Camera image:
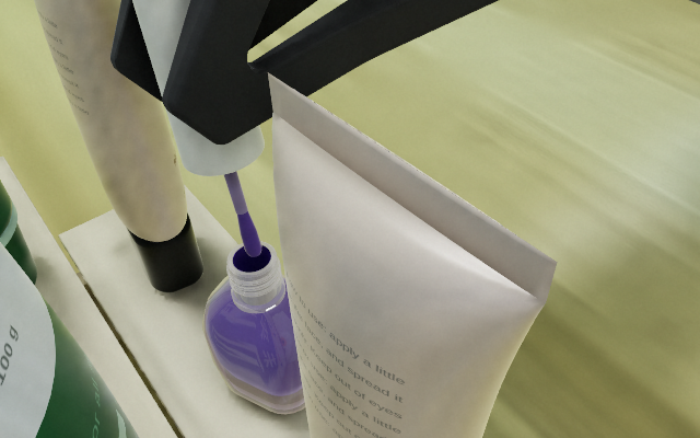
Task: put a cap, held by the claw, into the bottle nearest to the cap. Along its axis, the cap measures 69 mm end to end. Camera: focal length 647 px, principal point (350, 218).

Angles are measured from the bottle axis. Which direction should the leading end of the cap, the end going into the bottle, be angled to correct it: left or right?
left
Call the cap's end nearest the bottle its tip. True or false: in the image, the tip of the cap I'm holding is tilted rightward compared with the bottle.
True
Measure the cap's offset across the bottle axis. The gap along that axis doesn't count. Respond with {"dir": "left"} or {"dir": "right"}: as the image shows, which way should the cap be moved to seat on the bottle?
{"dir": "left"}
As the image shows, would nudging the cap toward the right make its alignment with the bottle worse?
Yes
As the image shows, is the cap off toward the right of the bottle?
Yes
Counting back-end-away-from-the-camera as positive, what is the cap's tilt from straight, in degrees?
8 degrees
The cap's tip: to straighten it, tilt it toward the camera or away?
Away, by 8°.
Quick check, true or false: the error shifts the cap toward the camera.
True
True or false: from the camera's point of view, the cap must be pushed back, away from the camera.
True
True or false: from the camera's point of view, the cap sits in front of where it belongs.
True
